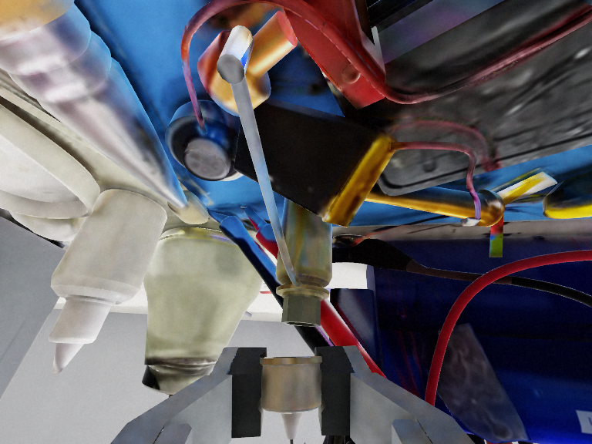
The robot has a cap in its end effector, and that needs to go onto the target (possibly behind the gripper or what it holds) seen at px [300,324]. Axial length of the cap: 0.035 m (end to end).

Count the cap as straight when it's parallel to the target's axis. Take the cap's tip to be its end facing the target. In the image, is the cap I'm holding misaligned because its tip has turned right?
No

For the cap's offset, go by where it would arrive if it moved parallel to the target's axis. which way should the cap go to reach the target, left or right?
right

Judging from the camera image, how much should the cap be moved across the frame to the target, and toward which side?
2.6 mm toward the right

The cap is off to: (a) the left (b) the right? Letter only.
a
